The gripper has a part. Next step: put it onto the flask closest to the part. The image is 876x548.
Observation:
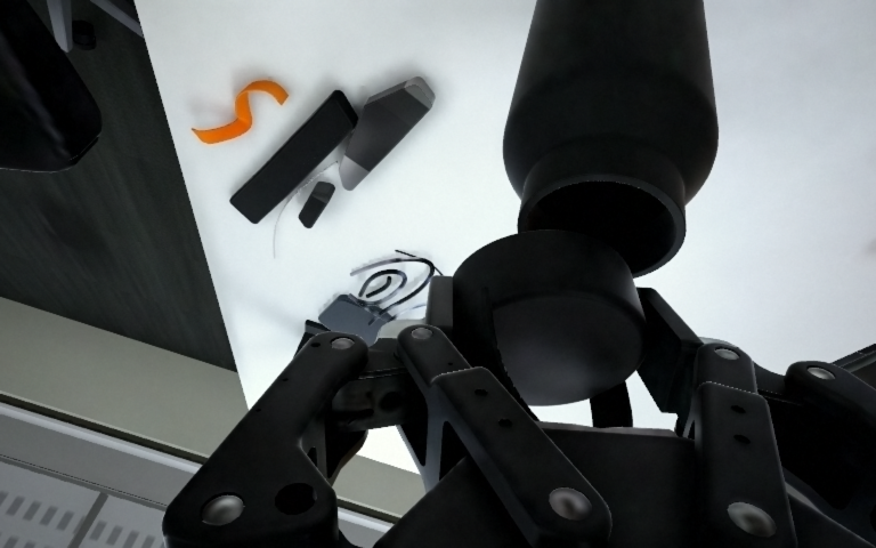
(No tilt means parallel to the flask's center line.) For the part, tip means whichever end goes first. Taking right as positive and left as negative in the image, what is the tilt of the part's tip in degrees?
-12.3°
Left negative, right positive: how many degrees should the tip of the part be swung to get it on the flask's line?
12.3°
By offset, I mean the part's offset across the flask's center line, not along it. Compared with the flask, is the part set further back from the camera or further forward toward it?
Further back
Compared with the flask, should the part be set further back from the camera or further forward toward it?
Further forward
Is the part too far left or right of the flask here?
left
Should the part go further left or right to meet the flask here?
right
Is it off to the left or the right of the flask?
left
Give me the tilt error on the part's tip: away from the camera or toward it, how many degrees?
Away from the camera, 7.4°
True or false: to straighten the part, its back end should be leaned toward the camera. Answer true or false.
false
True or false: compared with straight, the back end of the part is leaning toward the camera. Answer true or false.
true
